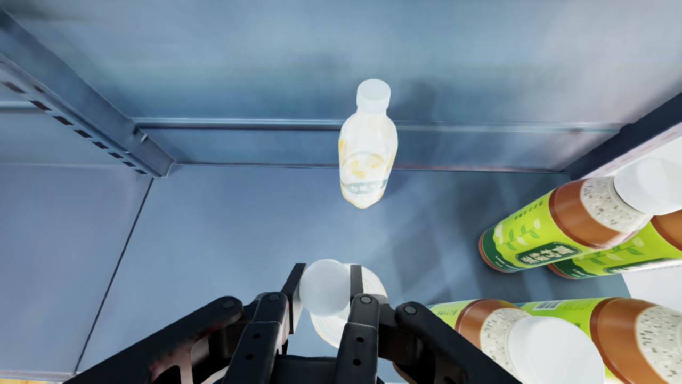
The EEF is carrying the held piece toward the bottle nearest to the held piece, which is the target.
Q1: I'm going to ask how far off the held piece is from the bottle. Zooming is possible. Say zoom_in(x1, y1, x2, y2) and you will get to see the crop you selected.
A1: zoom_in(260, 220, 390, 350)
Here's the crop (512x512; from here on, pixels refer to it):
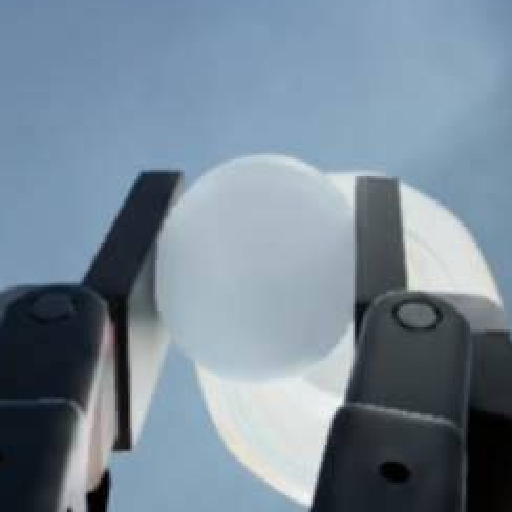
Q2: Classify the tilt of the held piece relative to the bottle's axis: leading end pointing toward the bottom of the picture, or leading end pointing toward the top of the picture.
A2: up
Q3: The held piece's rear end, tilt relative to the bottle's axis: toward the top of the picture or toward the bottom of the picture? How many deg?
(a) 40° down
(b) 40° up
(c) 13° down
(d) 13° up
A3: c
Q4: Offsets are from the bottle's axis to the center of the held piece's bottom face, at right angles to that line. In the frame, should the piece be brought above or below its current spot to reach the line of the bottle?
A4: Below
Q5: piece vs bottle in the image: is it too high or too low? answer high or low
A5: high
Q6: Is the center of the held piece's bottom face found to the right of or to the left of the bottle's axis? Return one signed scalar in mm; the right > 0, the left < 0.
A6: -12.7
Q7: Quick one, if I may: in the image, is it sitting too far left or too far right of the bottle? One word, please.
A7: left
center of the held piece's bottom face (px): (265, 256)
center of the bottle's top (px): (349, 313)
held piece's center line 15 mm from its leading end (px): (256, 272)
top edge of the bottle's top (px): (348, 228)
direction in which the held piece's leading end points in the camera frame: [0.02, 0.21, 0.98]
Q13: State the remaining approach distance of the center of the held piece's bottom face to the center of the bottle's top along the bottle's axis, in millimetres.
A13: Unclear from nearly end-on: roughly 1 to 18 mm. A look from the side would help.
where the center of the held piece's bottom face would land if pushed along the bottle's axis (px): (268, 259)
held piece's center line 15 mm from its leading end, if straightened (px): (256, 247)
